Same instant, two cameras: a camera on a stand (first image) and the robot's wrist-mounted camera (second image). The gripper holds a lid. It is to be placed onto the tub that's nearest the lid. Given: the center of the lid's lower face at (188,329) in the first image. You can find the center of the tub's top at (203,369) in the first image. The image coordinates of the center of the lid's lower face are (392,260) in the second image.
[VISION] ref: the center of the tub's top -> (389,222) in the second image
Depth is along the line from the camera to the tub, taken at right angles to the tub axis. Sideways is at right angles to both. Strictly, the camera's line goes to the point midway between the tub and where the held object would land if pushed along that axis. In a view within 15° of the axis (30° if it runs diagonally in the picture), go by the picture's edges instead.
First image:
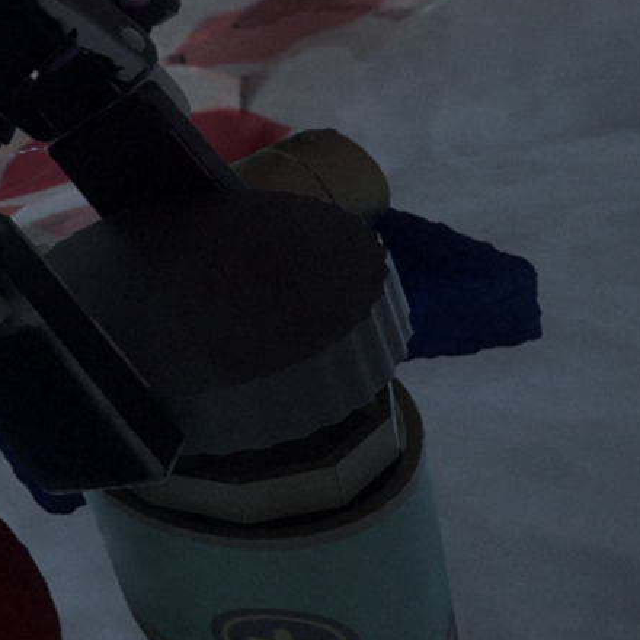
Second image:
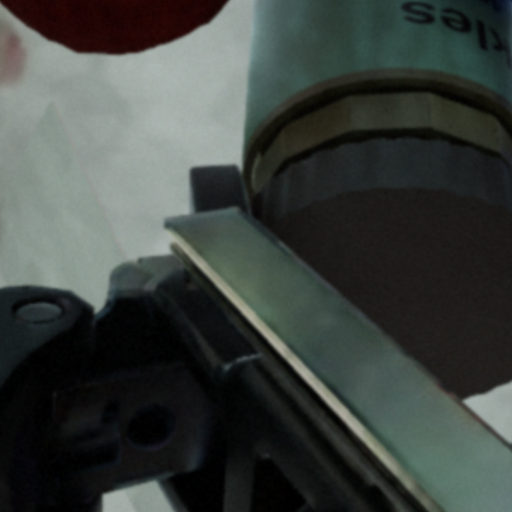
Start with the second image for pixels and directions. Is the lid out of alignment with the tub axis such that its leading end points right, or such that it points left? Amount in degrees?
Right, 0.3°
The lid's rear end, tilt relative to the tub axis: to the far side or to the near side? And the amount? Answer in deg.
Near side, 6.3°
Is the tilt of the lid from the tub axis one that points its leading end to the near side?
No
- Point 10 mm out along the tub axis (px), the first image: (189,319)
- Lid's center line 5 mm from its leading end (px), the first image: (177,303)
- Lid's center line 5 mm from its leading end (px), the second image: (393,284)
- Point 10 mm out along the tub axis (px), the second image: (391,274)
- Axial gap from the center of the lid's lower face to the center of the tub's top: 8 mm
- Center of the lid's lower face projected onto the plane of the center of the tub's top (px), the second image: (391,220)
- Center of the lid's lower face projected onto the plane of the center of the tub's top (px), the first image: (200,368)
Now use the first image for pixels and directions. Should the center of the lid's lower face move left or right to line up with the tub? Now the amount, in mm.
0 mm
